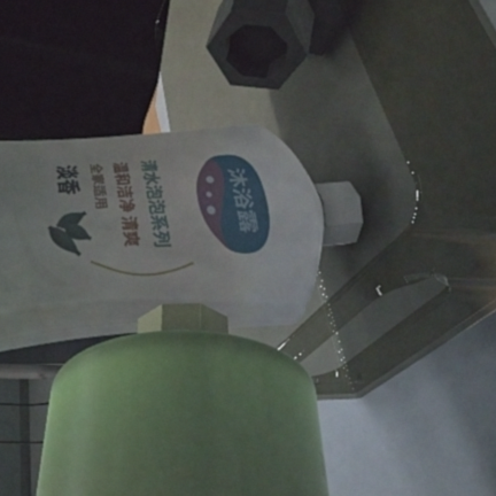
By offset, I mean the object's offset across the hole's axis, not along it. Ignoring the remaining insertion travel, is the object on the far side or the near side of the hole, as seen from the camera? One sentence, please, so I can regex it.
It is on the near side.
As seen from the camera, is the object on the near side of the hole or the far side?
near
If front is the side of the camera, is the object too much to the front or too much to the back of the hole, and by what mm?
Too much to the front, 8 mm.
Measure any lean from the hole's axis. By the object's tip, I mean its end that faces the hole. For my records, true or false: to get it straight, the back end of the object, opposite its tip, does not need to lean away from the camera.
False
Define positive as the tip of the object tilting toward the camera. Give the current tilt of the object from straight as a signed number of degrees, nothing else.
-1.9
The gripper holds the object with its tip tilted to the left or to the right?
The tip is tilted to the left.
